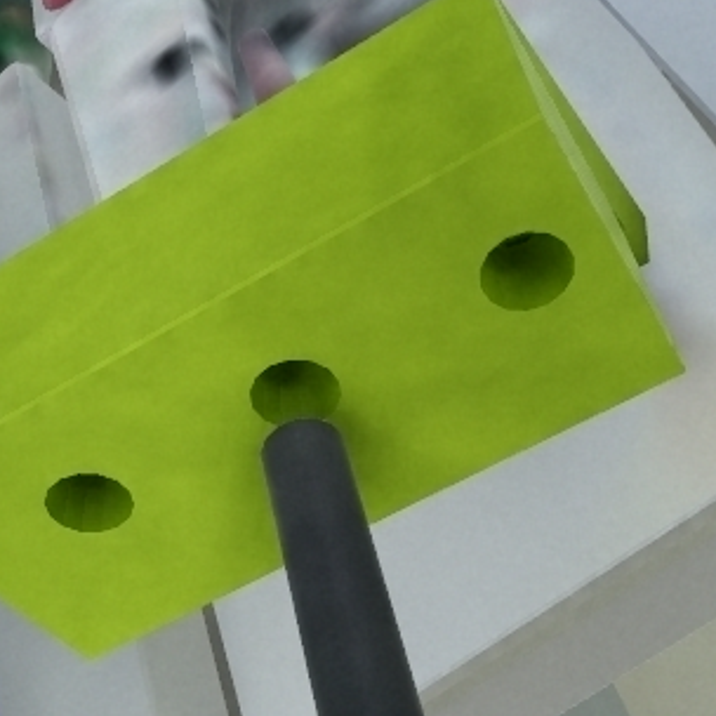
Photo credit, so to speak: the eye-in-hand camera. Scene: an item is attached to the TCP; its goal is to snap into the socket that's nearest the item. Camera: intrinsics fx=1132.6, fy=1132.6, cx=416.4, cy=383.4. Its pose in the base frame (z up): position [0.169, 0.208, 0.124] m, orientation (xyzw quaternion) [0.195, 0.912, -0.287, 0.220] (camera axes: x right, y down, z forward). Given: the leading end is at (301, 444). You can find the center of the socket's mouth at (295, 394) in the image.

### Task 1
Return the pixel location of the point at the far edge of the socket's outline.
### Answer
(297, 428)
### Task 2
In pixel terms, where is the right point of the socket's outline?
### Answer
(341, 391)
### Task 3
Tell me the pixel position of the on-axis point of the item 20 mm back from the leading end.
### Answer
(338, 591)
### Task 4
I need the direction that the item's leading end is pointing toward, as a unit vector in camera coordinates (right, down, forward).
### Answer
[-0.25, -0.67, 0.70]
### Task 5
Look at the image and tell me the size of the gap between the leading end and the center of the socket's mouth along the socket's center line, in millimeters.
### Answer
3.1
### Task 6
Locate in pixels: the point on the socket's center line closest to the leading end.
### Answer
(296, 414)
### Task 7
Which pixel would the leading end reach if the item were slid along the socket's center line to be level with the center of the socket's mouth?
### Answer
(299, 424)
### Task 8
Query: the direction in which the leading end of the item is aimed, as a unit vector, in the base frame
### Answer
[0.09, -0.99, -0.09]
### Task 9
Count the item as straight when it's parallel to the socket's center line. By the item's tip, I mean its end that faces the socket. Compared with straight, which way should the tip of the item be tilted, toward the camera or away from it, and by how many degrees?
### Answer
Away from the camera, 2.4°
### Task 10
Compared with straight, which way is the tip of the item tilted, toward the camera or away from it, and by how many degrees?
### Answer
Toward the camera, 2.4°
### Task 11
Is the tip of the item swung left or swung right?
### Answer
It's swung left.
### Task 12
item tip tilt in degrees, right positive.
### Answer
-7.7
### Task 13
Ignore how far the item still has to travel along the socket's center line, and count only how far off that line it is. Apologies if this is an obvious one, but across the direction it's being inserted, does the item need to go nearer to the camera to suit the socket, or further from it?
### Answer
nearer
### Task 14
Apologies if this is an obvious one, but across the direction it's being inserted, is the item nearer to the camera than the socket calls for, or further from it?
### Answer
further
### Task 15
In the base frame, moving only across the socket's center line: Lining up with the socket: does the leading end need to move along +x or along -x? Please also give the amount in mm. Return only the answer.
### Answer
2.3 mm -x
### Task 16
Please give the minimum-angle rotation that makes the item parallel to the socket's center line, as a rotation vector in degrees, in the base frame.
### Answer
[6, 1, -5]
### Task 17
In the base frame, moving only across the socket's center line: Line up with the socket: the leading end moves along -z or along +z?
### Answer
+z
